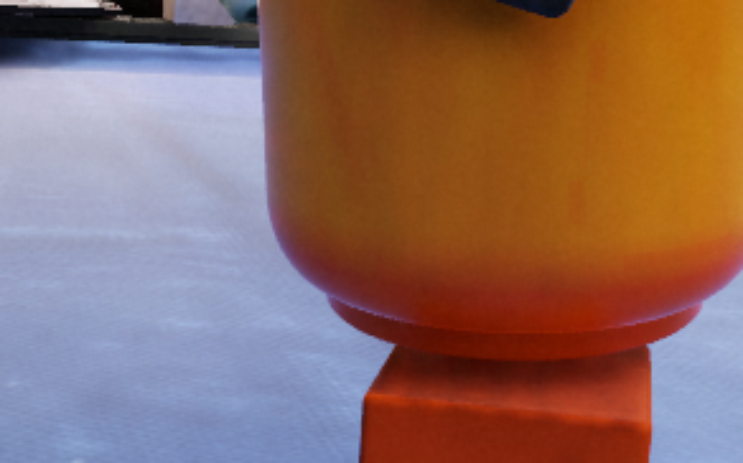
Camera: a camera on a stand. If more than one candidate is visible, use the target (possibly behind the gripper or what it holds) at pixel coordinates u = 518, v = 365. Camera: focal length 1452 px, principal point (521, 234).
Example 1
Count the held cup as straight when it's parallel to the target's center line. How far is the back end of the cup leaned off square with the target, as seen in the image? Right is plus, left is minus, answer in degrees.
-3°
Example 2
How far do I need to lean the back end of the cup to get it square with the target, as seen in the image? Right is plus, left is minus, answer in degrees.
3°
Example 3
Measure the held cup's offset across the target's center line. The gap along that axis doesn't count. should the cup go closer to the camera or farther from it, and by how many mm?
closer to the camera, 14.6 mm
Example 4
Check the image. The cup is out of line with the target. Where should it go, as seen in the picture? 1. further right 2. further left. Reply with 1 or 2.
1
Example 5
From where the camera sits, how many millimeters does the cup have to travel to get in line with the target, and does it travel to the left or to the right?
1.0 mm, to the right
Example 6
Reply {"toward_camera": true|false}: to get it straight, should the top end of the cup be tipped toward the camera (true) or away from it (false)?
{"toward_camera": false}
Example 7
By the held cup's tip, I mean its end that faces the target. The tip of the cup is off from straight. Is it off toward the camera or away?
away
